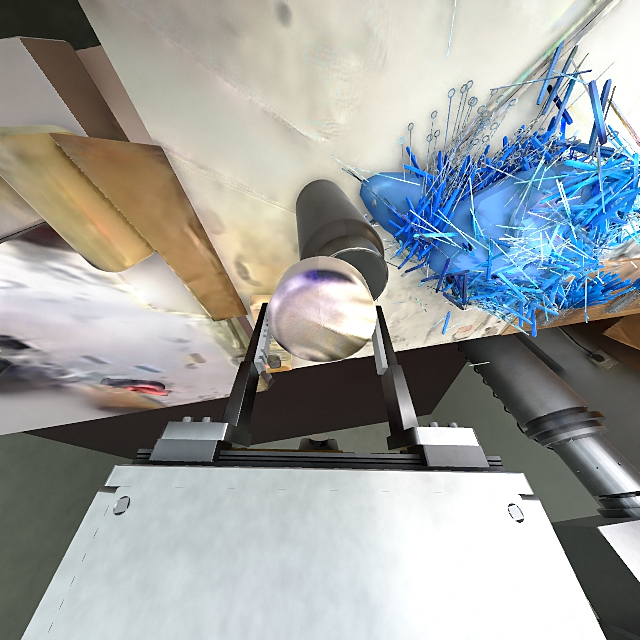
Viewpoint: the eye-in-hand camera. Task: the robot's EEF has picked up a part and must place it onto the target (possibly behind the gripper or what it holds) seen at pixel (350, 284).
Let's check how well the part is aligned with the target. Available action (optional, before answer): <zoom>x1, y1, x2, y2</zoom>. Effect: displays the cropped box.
<zoom>230, 190, 440, 400</zoom>
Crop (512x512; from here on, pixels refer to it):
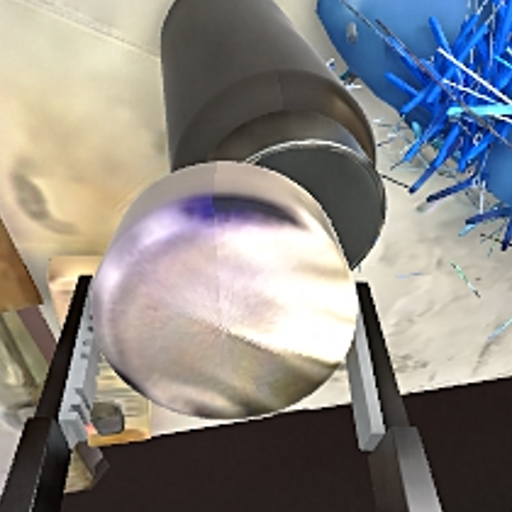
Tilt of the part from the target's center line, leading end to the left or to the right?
right
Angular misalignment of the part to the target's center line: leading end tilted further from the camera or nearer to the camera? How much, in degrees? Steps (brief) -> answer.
Leading end at (224, 276)
20 mm back along its center line: (223, 313)
If it were straight, that would be at (233, 323)
The difference has a component of 10.8 px nearer to the camera
At about 2.67 px/mm, that's 10.8 / 2.67 = 4.0 mm
Its tail end leans asin(4.0 / 20) = 12° that way, so its leading end points further from the camera
=> further, 12°
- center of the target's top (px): (294, 231)
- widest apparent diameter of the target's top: 196 px
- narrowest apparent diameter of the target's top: 153 px
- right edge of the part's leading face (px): (339, 247)
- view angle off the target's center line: 37°
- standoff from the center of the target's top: 13.1 mm
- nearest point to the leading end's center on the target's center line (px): (303, 256)
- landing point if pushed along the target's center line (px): (219, 250)
